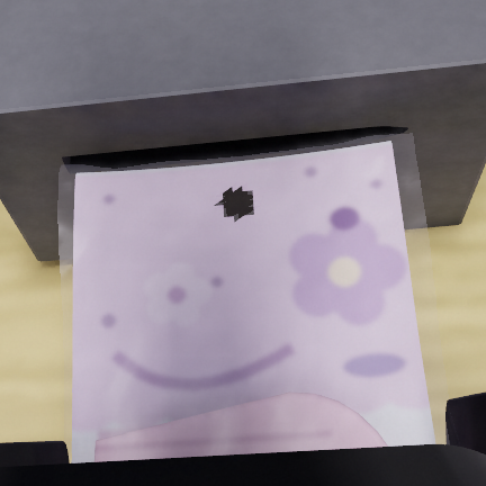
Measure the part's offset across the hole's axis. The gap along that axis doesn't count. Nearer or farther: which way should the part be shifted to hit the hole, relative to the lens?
Farther

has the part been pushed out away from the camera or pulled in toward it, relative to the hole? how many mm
pulled in toward the camera, 4.8 mm

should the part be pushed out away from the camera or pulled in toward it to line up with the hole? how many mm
pushed out away from the camera, 4.8 mm
